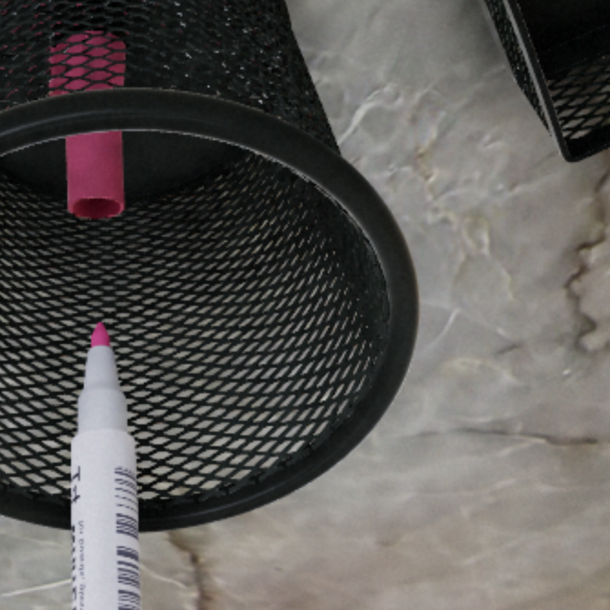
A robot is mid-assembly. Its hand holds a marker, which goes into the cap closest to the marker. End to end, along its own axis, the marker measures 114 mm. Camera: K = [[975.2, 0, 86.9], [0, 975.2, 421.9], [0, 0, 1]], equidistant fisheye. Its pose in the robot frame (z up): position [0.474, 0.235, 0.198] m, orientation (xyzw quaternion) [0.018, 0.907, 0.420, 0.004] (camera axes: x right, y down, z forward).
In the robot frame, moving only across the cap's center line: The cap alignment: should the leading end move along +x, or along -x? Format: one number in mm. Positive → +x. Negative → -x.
0.0
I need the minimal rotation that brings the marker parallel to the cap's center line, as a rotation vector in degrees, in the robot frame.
[-17, 0, 0]
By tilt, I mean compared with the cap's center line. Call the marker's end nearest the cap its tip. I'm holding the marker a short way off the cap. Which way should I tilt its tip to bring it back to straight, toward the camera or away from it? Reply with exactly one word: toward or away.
toward
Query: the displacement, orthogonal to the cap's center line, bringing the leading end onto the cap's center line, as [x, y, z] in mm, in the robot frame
[0.0, 1.3, -0.7]
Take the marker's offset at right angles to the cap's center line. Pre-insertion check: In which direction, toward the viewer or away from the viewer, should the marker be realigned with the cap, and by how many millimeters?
Away from the viewer, 1.5 mm
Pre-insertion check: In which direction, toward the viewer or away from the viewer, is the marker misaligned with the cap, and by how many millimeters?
Toward the viewer, 1.5 mm
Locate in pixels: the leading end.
(100, 323)
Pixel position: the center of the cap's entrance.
(96, 208)
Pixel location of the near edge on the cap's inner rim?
(96, 198)
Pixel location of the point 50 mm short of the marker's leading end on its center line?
(106, 589)
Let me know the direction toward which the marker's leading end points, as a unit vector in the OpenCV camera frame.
[-0.01, -0.88, 0.47]
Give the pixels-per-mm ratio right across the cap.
5.3
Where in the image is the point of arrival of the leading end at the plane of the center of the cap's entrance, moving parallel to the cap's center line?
(96, 204)
